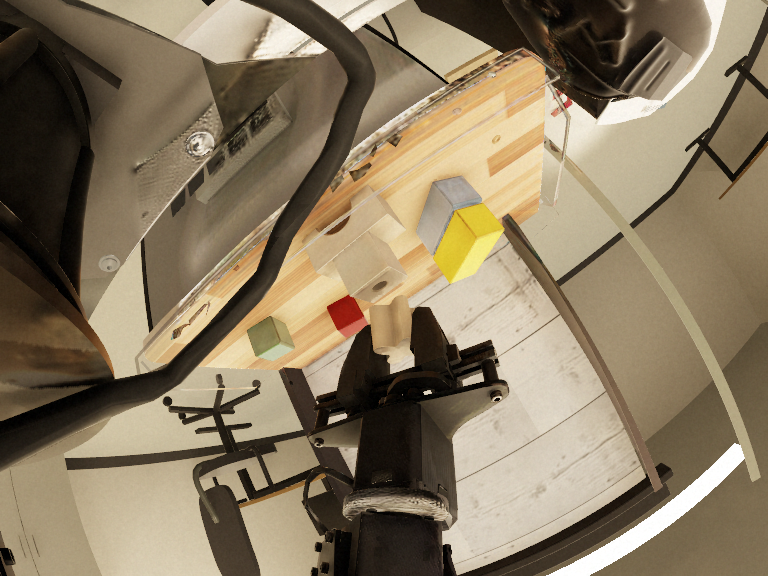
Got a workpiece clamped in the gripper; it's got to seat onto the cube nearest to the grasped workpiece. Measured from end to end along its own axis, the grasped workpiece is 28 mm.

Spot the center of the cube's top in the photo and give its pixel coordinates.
(380, 286)
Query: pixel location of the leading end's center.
(394, 310)
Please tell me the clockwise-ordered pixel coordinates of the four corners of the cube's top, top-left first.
(349, 297), (389, 266), (409, 277), (373, 303)
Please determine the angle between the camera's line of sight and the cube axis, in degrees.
66.3
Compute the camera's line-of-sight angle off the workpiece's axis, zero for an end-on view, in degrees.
55.7
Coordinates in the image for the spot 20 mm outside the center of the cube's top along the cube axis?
(396, 313)
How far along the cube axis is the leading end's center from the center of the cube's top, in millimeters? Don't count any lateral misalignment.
17.7 mm
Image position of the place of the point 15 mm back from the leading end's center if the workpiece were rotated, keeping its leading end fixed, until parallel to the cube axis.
(406, 331)
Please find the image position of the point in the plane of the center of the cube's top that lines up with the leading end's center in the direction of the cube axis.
(380, 286)
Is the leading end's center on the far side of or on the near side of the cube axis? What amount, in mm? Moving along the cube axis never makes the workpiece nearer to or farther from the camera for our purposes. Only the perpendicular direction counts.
0.0 mm
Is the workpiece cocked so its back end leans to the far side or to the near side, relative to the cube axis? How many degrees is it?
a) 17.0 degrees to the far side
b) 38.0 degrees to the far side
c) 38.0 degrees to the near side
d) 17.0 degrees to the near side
d
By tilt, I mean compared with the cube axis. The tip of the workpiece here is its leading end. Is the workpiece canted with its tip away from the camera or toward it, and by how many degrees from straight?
Tip away from the camera, 17.0°
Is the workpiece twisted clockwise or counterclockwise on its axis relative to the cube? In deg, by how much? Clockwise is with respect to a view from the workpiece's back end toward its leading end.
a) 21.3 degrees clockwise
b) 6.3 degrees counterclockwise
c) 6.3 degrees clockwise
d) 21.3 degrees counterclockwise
c
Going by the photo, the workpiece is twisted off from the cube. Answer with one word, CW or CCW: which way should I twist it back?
CCW
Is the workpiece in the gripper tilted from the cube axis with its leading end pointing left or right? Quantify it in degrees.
16.7 degrees right
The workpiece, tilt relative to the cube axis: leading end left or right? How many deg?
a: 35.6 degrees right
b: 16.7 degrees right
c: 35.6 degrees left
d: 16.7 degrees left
b
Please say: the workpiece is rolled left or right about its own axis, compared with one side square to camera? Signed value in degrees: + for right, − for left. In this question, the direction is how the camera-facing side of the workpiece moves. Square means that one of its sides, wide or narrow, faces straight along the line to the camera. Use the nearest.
-20.6
